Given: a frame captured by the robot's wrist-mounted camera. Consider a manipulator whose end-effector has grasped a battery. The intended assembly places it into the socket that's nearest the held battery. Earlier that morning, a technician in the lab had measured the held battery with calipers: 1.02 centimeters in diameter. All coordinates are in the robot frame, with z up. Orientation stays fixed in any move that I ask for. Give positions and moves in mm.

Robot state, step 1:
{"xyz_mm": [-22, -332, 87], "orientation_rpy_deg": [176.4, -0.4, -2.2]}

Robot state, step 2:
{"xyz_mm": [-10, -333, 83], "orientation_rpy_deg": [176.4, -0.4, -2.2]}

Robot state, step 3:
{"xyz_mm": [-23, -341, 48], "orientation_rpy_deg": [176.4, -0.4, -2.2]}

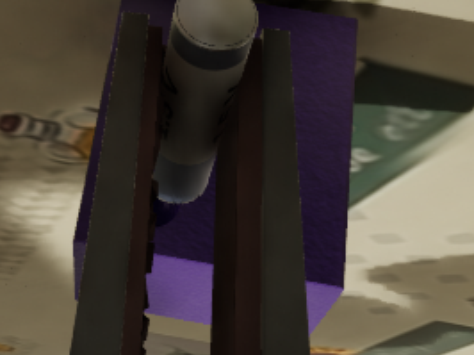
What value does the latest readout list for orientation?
[176.4, -0.4, -2.2]

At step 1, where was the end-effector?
[-22, -332, 87]
